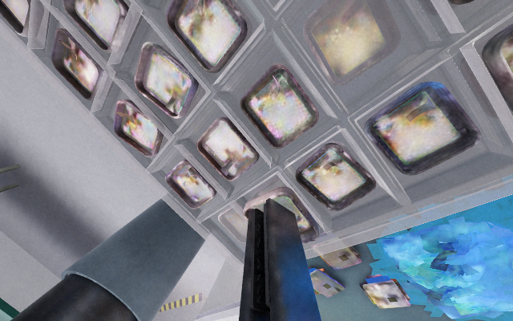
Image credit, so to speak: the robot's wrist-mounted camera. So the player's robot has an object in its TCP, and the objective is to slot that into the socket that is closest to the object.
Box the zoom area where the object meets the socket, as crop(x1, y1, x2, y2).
crop(220, 90, 420, 290)
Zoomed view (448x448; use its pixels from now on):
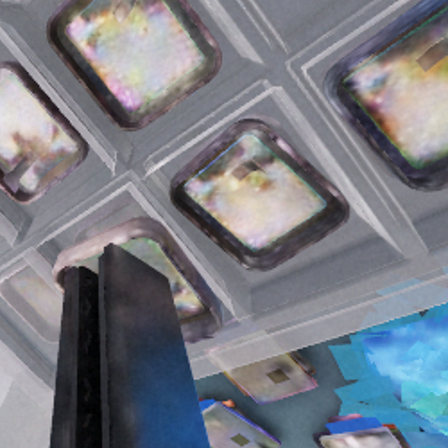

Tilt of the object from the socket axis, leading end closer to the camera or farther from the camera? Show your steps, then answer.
If it were straight, the object would be seen about 42° from end-on
It's seen about 47° from end-on
Its rear end leans 47 - 42 = 5° farther from the camera, so its leading end points closer to the camera
Answer: Closer

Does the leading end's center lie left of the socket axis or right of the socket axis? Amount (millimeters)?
2.2 mm right

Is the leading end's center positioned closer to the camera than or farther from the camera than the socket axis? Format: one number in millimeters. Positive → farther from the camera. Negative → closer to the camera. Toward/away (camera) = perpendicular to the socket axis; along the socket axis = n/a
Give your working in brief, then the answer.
Leading end at [137, 280], socket at [130, 285]
Gap along the axis ≈ 14.0 mm
Pushed straight in, it lands at [142, 253]
Its miss has a component of 33.9 px closer to the camera
Scale that way ≈ 2.14 px/mm
Offset = 33.9 / 2.14 = 15.8 mm
Answer: -15.8

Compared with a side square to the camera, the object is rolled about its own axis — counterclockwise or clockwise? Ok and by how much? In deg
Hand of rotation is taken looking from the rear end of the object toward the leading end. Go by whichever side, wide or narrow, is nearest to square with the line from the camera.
36° counterclockwise

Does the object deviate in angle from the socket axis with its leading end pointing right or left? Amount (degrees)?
5° left

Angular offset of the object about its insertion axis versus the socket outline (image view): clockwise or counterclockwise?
clockwise

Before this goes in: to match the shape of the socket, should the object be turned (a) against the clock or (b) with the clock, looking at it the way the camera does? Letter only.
a

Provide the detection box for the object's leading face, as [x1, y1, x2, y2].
[50, 206, 227, 337]
